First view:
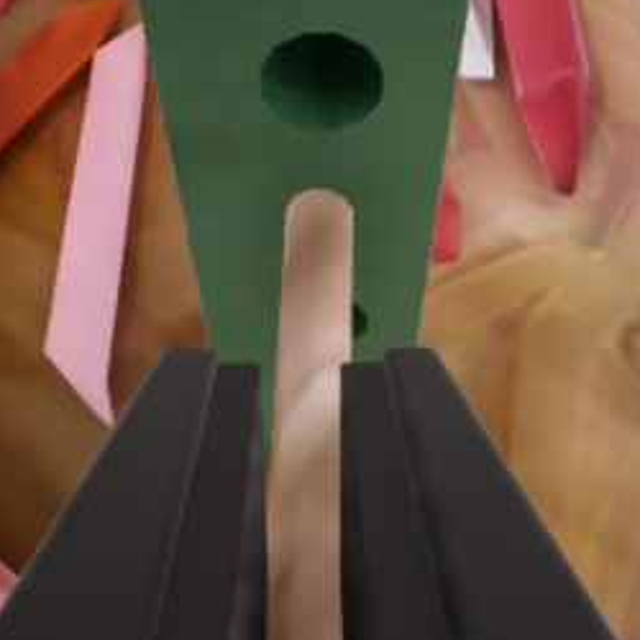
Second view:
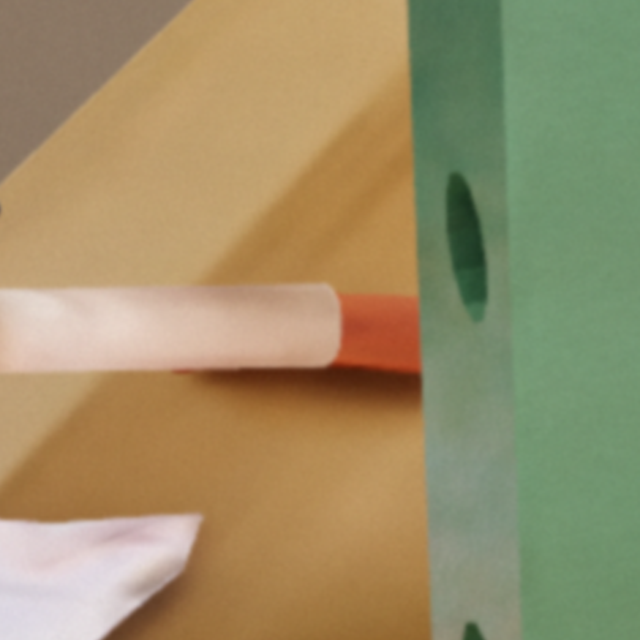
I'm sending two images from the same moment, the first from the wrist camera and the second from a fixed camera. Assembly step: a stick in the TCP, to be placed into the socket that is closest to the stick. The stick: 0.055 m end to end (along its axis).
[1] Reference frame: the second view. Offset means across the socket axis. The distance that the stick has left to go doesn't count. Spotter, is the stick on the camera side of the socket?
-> No

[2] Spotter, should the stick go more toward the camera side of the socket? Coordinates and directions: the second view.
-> Yes

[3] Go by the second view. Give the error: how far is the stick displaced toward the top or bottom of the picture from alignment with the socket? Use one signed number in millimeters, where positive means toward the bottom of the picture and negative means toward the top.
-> +5 mm

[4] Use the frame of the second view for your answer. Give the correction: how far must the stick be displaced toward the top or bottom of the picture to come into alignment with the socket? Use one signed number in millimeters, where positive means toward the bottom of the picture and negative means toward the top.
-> -5 mm

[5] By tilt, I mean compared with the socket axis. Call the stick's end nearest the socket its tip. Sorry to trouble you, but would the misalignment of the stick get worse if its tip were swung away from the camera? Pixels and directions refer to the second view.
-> Yes

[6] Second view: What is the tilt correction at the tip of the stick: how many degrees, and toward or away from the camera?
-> 3° toward the camera

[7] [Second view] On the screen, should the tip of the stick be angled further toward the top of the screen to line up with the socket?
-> Yes

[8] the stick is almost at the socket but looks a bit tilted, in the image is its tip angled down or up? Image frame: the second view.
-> its tip is angled down.
